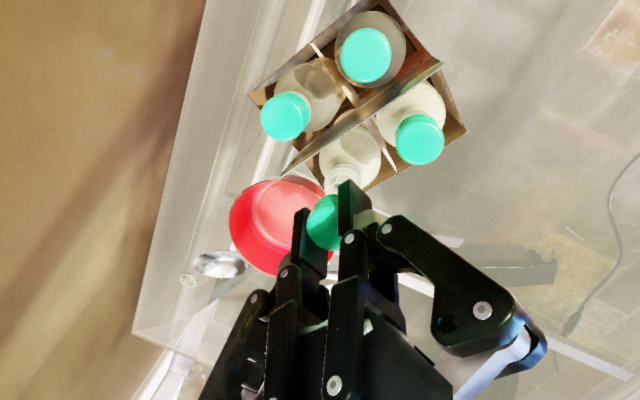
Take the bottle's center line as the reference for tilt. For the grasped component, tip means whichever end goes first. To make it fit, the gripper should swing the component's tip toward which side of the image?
Left
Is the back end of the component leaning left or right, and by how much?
Left, 4°
